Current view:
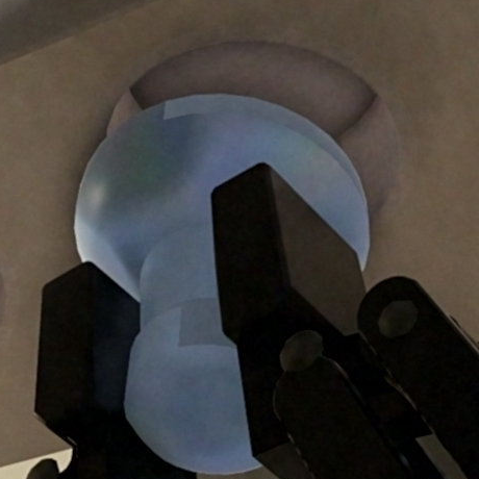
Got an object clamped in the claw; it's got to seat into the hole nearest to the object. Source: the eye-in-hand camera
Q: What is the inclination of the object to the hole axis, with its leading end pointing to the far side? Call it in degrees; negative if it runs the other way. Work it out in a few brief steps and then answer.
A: Leading end at (220, 215)
30 mm back along its center line: (212, 396)
If it were straight, that would be at (212, 420)
The difference has a component of 21.8 px to the near side
At about 6.31 px/mm, that's 21.8 / 6.31 = 3.5 mm
Its rear end leans asin(3.5 / 30) = 7° that way, so its leading end points to the far side
Final answer: 7
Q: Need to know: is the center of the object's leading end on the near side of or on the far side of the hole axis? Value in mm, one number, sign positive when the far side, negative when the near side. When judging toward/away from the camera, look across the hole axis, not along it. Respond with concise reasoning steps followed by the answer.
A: Leading end at (220, 215), hole at (250, 156)
Gap along the axis ≈ 4.7 mm
Pushed straight in, it lands at (221, 189)
Its miss has a component of 33.9 px to the far side
Scale that way ≈ 6.02 px/mm
Offset = 33.9 / 6.02 = 5.6 mm
Final answer: 5.6
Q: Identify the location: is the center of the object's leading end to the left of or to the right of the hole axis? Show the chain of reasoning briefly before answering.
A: Leading end at (220, 215), hole at (250, 156)
Gap along the axis ≈ 4.7 mm
Pushed straight in, it lands at (221, 189)
Its miss has a component of 28.1 px left
Scale that way ≈ 8.1 px/mm
Offset = 28.1 / 8.1 = 3.5 mm
Final answer: left
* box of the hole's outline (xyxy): [106, 39, 400, 260]
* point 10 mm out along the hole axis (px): (249, 213)
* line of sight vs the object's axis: 37°
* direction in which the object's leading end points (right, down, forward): [0.14, -0.45, 0.88]
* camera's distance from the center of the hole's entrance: 15.8 cm
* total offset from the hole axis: 6.6 mm
